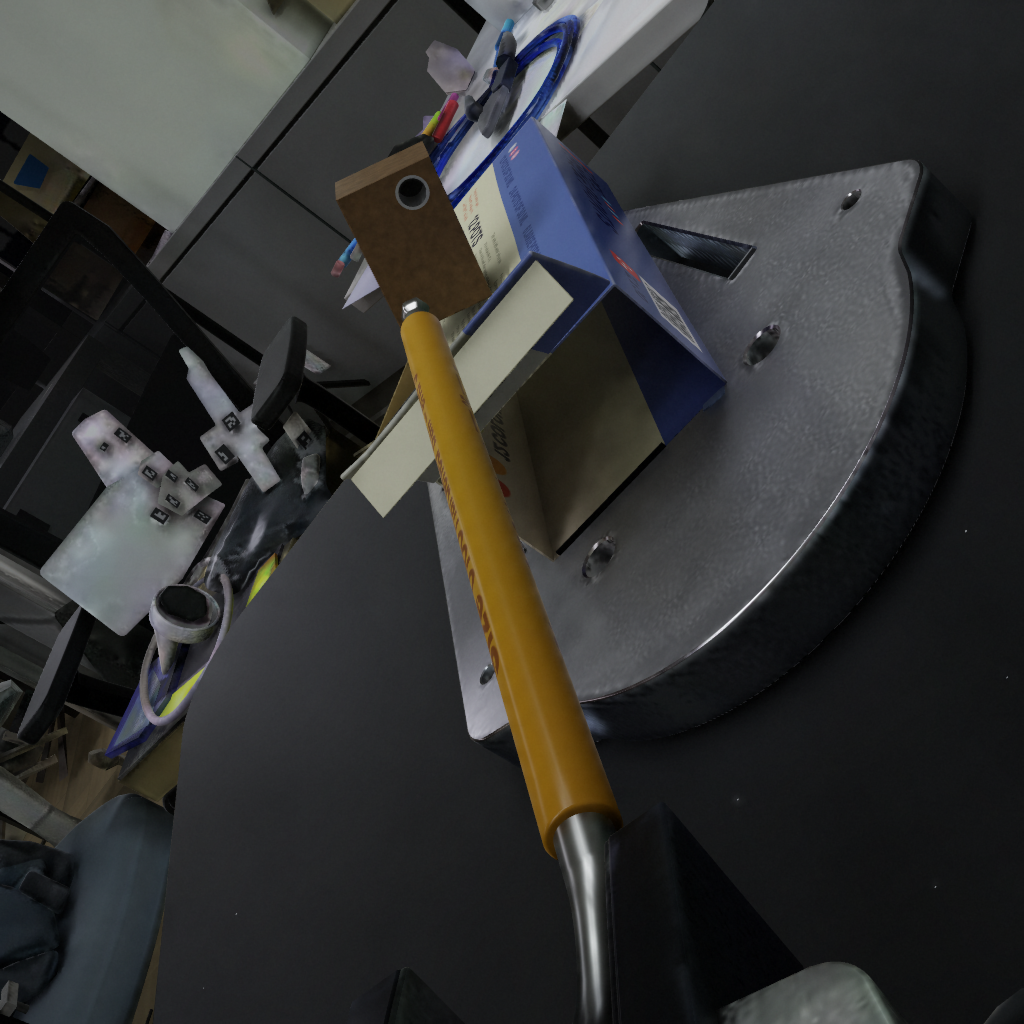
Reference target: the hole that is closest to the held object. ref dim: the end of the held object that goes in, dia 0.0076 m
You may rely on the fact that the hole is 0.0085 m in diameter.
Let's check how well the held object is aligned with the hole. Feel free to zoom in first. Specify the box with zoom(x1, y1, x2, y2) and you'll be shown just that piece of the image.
zoom(240, 90, 550, 400)
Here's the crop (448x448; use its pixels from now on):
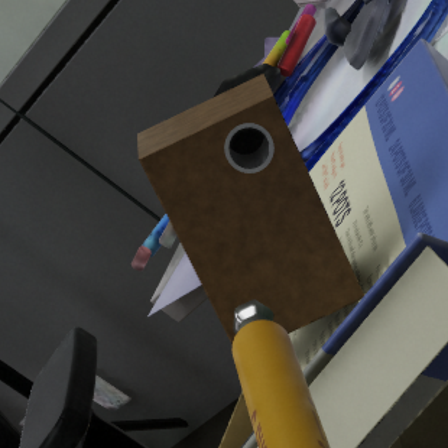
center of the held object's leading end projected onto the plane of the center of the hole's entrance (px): (203, 119)
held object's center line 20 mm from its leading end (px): (269, 371)
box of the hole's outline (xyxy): [229, 127, 269, 168]
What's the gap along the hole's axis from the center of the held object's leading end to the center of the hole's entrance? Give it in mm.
Can't tell exactly from nearly end-on: probably 122 to 160 mm. A side view would help.
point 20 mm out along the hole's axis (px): (256, 168)
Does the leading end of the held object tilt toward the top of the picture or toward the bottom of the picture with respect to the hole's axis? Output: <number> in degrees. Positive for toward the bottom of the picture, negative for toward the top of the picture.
-3.6
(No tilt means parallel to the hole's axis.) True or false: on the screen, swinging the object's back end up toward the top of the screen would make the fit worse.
False
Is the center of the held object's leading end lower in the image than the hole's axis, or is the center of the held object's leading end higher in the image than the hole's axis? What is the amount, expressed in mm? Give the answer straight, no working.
higher, 6.2 mm
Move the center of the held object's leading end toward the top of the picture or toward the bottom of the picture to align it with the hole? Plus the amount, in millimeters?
down, 6.2 mm
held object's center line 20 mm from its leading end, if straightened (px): (262, 362)
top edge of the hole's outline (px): (248, 127)
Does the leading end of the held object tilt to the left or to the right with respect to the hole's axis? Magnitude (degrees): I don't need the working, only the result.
left, 2.3°
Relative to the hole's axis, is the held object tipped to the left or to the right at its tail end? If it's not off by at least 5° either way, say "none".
none
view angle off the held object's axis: 20.7°
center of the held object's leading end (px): (251, 316)
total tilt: 4.3°
